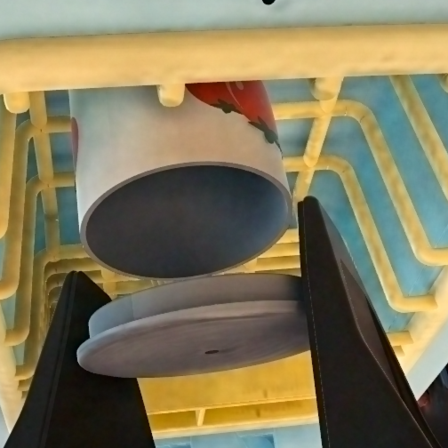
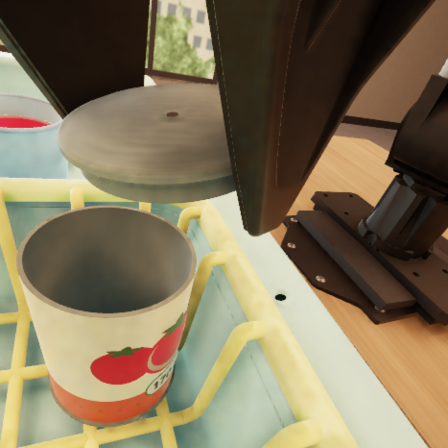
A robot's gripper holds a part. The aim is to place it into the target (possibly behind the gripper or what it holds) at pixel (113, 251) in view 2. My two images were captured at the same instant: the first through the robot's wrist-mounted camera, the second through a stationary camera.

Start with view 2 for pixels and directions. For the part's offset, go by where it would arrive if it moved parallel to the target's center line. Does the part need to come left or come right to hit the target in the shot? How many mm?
Left, 13 mm
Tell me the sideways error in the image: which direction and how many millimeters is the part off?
Right, 13 mm
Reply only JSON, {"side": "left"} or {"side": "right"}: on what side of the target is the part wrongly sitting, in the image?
{"side": "right"}
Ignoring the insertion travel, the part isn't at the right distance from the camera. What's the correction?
Bring it closer to the camera.
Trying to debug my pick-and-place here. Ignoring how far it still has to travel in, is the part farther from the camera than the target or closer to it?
Farther
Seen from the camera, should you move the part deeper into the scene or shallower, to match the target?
Shallower
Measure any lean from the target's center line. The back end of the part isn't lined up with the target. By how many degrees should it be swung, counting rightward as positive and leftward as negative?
+13°
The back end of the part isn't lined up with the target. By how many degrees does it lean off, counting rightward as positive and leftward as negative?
-13°
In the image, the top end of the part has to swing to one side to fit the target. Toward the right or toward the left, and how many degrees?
Toward the right, 13°
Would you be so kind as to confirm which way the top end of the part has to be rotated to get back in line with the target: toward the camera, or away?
Away
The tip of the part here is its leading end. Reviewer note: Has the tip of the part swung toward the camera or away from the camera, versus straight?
The tip has swung 3° away from the camera.
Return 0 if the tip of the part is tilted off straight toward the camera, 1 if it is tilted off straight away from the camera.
1
